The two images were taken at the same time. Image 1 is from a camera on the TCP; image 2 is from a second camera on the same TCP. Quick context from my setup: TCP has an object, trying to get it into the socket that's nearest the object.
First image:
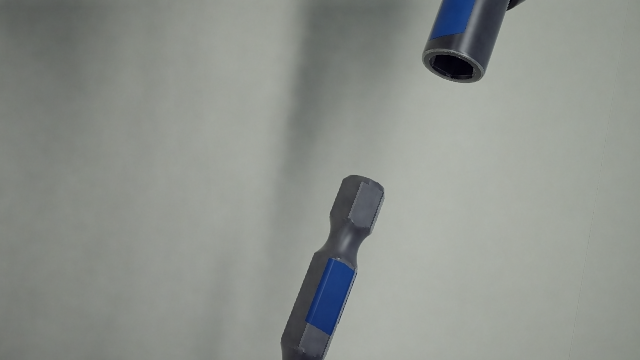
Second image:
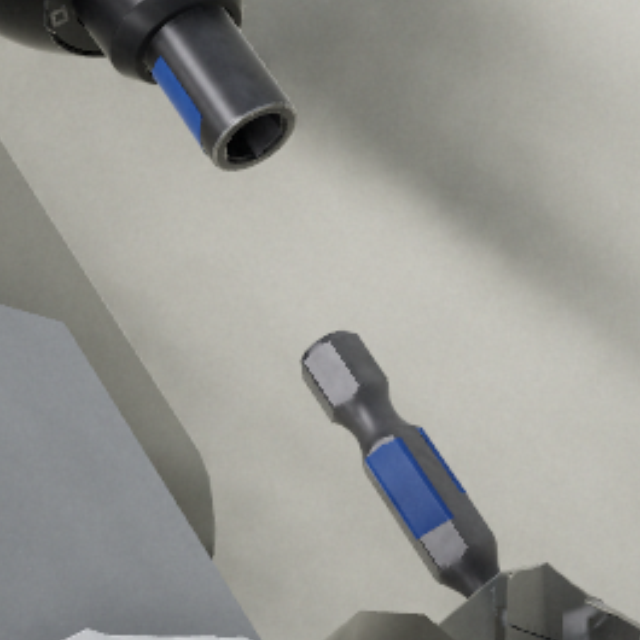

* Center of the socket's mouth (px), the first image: [452, 67]
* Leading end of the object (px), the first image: [366, 181]
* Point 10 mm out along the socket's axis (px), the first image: [432, 123]
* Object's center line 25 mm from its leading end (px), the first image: [304, 345]
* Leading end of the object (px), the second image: [324, 347]
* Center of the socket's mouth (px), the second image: [256, 138]
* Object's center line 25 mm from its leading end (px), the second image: [462, 554]
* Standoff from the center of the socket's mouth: 22.7 mm
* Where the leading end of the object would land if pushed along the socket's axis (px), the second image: [212, 180]
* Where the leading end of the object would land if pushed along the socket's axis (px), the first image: [415, 48]
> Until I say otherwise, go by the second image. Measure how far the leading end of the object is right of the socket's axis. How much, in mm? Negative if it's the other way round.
-6.2
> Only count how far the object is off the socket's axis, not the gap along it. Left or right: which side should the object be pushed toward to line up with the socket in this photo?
right
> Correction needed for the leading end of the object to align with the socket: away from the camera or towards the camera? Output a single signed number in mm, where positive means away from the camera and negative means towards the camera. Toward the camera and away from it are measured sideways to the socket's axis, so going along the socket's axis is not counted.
-2.2
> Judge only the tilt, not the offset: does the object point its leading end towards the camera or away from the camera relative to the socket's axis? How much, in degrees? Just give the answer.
Towards, 1 deg
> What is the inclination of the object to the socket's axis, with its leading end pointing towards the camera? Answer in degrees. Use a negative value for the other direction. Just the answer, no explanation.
1
